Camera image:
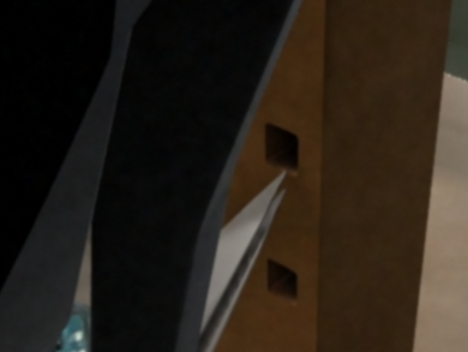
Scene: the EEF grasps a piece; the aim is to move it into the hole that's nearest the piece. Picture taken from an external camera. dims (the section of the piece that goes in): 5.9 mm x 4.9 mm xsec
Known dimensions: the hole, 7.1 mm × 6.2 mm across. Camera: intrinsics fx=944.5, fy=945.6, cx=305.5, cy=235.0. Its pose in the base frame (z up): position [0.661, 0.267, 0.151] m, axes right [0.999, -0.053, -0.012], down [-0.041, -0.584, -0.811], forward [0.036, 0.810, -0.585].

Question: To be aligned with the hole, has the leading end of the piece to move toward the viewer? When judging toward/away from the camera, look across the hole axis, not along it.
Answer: yes
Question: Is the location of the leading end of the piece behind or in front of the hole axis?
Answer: behind
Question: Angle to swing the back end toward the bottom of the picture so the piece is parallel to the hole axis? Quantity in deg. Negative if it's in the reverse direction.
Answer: -11
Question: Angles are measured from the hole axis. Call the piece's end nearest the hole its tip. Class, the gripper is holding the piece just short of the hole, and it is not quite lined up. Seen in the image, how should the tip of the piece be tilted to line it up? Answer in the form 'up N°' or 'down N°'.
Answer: down 11°
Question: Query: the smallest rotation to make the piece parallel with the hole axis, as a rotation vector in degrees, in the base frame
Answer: [4, -3, -22]
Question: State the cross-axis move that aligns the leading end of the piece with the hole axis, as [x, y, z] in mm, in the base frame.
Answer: [-0.7, 0.6, 4.7]
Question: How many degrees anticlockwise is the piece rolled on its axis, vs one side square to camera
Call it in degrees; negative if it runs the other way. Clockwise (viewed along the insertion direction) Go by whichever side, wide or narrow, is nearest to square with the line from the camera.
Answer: 29
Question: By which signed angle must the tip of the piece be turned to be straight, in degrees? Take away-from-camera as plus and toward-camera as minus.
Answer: -20°
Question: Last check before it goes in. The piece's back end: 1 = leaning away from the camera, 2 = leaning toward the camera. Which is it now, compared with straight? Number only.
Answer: 2
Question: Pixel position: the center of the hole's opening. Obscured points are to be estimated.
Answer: (281,149)
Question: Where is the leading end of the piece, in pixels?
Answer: (284,181)
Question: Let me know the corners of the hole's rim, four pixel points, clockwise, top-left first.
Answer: (264,121), (298,135), (298,178), (265,163)
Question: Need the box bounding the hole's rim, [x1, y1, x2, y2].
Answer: [264, 121, 298, 178]
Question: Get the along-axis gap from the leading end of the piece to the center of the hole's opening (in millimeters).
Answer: 1
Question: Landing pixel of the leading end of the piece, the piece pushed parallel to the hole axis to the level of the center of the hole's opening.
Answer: (287,179)
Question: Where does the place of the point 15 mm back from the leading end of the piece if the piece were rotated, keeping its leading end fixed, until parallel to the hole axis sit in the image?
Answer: (213,229)
